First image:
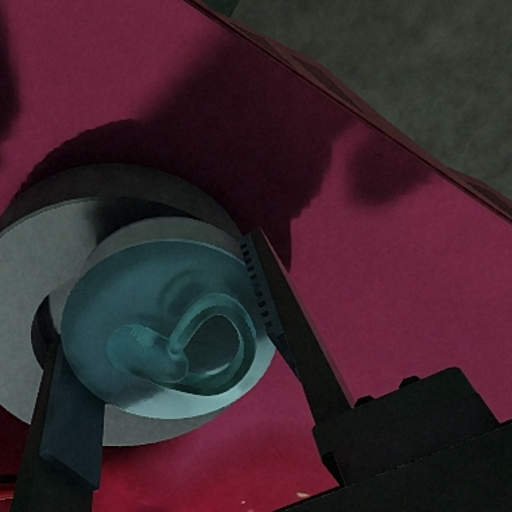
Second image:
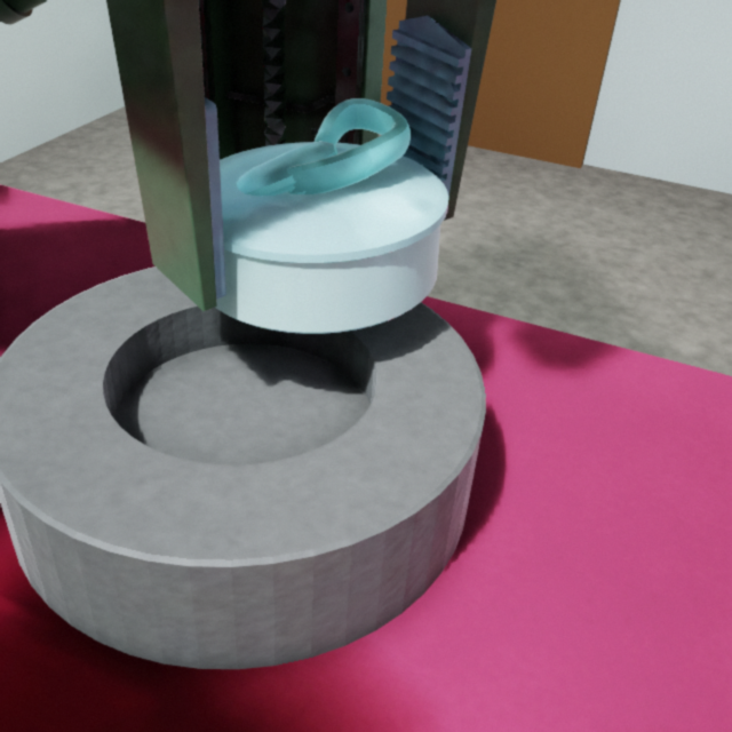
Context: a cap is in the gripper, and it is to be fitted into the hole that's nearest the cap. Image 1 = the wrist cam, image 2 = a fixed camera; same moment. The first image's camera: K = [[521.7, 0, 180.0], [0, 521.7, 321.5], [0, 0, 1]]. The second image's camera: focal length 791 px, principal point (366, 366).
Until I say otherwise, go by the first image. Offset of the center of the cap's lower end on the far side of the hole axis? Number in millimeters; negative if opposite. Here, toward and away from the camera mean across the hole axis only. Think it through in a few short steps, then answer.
The first image: leading end at (169, 302), hole at (117, 342)
The second image: leading end at (317, 270), hole at (243, 371)
Let g be the gap along the axis, d the offset away from the first image's camera, and s the offset to the right in the first image
s ≈ 19.2 mm
In the first image it looks -14.8 mm out along the axis: 0.61 g + 0.79 d - 0.06 s = -14.8
In the second image it looks 26.2 mm out along the axis: 0.8 g - 0.6 d - 0.03 s = 26.2
Solving: g = 13.0 mm, d = -27.3 mm
Answer: -27.3
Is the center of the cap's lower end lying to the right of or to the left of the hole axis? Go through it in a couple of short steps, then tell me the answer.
Leading end at (169, 302), hole at (117, 342)
Gap along the axis ≈ 13.2 mm
Pushed straight in, it lands at (168, 283)
Its miss has a component of 50.8 px right
Scale that way ≈ 2.65 px/mm
Offset = 50.8 / 2.65 = 19.2 mm
Answer: right
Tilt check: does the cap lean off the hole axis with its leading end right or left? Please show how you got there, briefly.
Leading end at (169, 302)
30 mm back along its center line: (169, 355)
If it were straight, that would be at (174, 357)
The difference has a component of 4.7 px left
At about 3.36 px/mm, that's 4.7 / 3.36 = 1.4 mm
Its tail end leans asin(1.4 / 30) = 3° that way, so its leading end points right
Answer: right
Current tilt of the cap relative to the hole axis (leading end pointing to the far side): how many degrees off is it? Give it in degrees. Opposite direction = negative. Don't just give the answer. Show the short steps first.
Leading end at (169, 302)
30 mm back along its center line: (169, 355)
If it were straight, that would be at (174, 357)
The difference has a component of 1.6 px to the near side
At about 2.63 px/mm, that's 1.6 / 2.63 = 0.6 mm
Its tail end leans asin(0.6 / 30) = 1° that way, so its leading end points to the far side
Answer: 1
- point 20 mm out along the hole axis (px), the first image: (115, 376)
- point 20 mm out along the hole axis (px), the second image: (240, 302)
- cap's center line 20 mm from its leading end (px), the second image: (315, 200)
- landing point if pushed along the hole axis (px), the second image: (316, 312)
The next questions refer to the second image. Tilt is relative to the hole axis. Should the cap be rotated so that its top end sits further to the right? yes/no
yes
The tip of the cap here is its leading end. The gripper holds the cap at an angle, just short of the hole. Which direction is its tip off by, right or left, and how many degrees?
Right, 3 degrees
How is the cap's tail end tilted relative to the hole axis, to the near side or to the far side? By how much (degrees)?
1° to the far side
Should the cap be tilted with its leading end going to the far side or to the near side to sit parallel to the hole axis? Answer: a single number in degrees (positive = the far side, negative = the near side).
1
